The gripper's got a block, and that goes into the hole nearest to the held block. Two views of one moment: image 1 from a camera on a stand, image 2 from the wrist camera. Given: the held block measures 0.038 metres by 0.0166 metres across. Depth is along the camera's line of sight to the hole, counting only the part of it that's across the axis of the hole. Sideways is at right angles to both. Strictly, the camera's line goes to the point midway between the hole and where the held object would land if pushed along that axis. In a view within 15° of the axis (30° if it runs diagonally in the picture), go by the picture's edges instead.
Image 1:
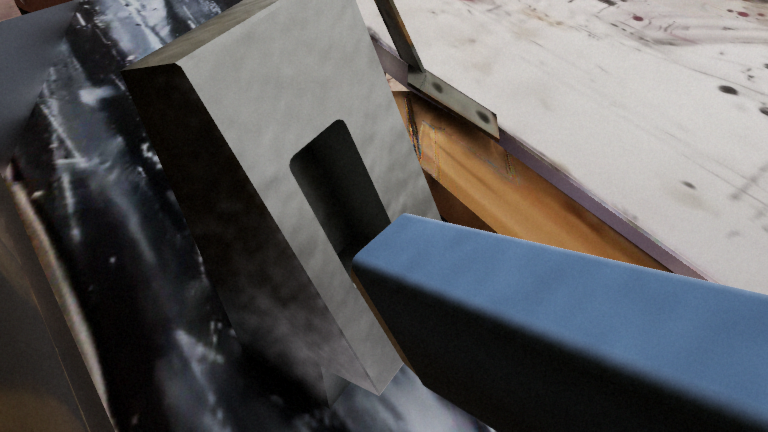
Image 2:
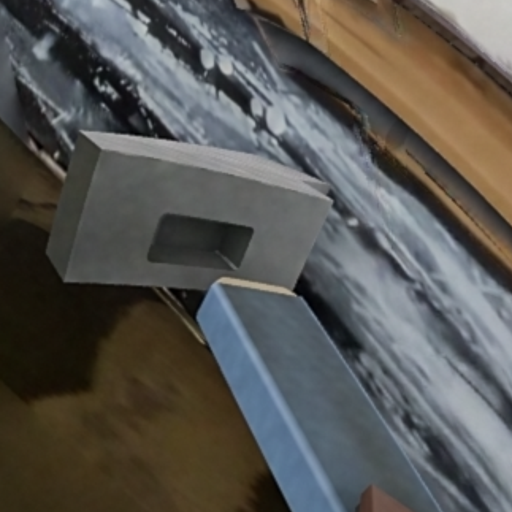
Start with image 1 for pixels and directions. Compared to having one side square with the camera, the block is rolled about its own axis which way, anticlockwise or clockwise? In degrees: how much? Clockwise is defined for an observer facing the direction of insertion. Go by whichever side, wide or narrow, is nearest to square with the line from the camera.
29 degrees clockwise

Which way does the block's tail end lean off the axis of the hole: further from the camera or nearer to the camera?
Nearer

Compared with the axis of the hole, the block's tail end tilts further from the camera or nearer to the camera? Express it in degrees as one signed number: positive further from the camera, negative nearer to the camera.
-10

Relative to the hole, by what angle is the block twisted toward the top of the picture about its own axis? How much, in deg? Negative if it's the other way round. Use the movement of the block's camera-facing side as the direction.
0

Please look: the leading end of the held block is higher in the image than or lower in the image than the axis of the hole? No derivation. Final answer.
Lower

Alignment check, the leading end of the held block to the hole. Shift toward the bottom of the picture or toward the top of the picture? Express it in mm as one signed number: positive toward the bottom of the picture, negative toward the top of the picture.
-16.9
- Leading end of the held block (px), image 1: (403, 298)
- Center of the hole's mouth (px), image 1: (350, 208)
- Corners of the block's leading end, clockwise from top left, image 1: (343, 266), (397, 219), (453, 324), (408, 371)
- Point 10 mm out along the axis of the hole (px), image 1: (380, 213)
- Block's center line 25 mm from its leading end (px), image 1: (488, 335)
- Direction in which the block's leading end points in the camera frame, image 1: [-0.58, -0.14, 0.80]
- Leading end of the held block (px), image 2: (246, 299)
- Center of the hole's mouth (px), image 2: (202, 243)
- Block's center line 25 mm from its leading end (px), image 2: (272, 344)
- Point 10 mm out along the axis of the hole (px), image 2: (214, 254)
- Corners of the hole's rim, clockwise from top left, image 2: (161, 212), (256, 227), (237, 271), (145, 261)
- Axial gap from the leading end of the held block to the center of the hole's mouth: 20.2 mm
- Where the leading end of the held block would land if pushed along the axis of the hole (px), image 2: (219, 274)
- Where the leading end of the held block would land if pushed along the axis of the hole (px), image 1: (341, 278)

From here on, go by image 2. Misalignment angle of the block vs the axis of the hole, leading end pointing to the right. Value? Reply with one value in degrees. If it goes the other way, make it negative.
11
